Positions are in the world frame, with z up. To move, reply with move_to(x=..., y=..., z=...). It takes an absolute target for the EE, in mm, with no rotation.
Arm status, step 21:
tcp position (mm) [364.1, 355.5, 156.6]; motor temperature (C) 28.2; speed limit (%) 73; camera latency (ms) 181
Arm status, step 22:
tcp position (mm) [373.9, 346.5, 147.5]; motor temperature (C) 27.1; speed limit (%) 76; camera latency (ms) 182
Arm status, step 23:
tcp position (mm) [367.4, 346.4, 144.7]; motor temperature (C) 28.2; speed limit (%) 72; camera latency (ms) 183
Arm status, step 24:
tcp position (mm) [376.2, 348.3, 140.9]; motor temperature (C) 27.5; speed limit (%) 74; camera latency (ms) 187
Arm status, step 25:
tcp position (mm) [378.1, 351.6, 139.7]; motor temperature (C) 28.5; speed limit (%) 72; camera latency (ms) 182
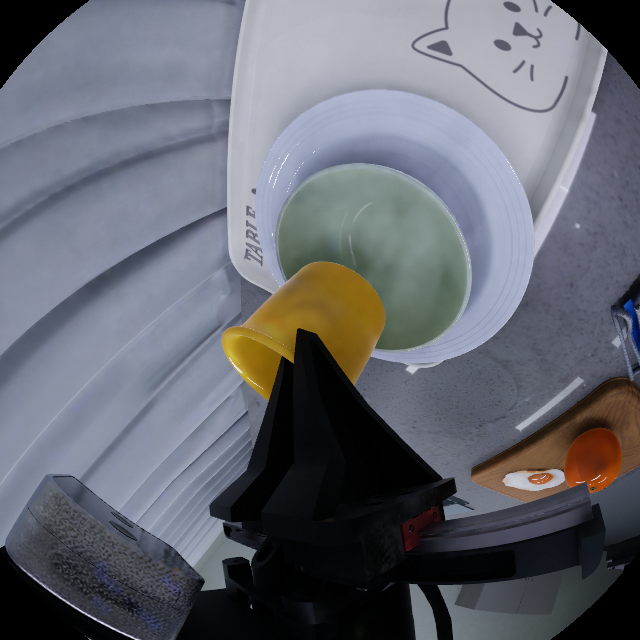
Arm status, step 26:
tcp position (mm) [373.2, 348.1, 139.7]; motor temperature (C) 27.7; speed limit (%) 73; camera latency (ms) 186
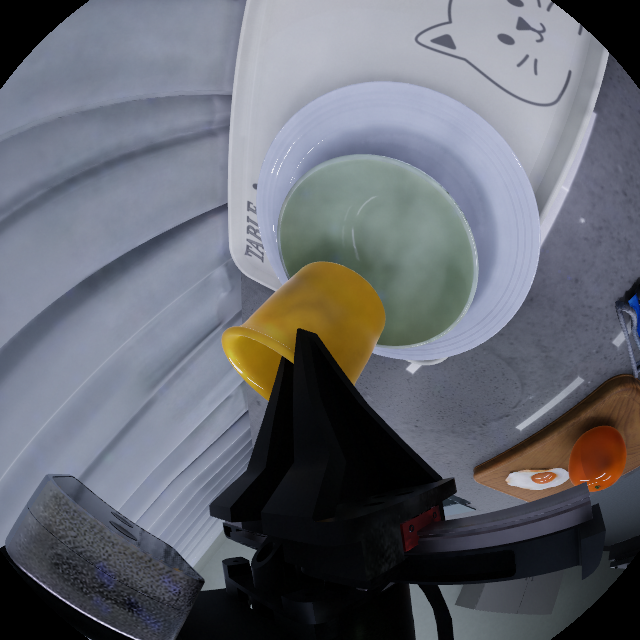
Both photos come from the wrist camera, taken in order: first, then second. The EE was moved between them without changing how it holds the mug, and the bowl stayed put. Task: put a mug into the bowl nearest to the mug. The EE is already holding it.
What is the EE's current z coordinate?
139.7
